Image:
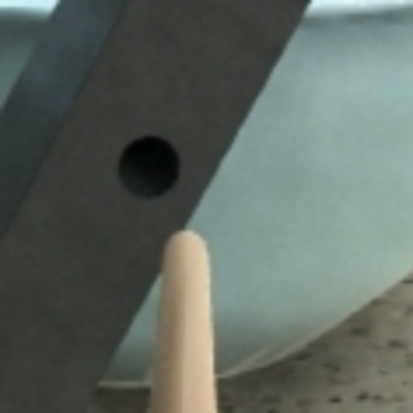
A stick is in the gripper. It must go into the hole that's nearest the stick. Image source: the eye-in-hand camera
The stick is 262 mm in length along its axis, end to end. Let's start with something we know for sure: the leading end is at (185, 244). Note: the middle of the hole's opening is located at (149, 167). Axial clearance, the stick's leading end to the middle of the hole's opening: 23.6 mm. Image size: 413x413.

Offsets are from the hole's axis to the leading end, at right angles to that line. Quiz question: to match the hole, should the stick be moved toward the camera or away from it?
Away from it
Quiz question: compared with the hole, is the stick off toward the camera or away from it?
Toward it
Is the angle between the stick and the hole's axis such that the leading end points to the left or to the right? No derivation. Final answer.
Right
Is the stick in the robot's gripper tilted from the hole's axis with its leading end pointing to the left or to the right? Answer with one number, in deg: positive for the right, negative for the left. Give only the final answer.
8
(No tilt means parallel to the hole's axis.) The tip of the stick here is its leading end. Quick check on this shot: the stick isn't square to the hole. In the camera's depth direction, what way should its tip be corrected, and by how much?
Toward the camera, 3°
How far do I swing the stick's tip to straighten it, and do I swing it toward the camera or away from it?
3°, toward the camera
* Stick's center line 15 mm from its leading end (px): (184, 316)
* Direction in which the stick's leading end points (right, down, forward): [0.01, -0.33, 0.94]
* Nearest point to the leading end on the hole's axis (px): (184, 261)
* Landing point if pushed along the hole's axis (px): (150, 152)
